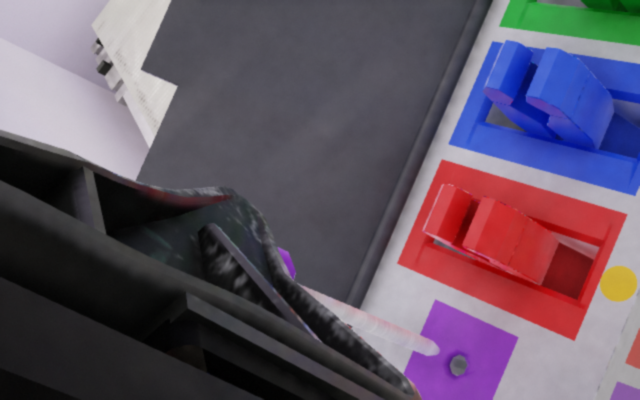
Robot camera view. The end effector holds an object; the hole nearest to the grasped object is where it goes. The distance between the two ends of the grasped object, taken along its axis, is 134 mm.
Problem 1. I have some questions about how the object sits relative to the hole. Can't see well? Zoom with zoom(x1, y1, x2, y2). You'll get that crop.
zoom(370, 260, 510, 400)
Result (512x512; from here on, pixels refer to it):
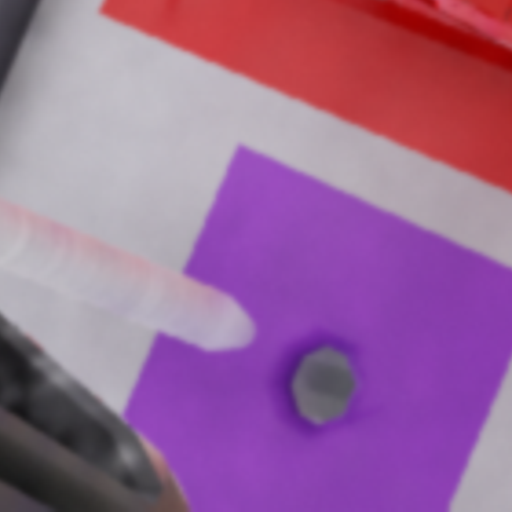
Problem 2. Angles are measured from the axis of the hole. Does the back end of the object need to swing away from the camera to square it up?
No
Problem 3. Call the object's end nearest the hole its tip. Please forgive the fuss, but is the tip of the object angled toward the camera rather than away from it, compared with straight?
Yes
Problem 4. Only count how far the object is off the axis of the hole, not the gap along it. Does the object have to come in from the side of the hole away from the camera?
No
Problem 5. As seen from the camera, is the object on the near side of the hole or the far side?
near
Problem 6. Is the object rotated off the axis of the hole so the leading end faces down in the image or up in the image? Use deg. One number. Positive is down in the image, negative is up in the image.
+4
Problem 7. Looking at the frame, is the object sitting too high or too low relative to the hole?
Too high
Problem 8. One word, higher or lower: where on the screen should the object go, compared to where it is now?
lower
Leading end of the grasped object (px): (243, 332)
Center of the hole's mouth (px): (311, 382)
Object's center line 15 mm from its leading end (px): (134, 287)
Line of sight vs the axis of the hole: 29°
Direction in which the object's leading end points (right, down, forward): [0.70, 0.37, 0.61]
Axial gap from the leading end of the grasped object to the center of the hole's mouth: 17 mm
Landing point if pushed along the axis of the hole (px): (337, 361)
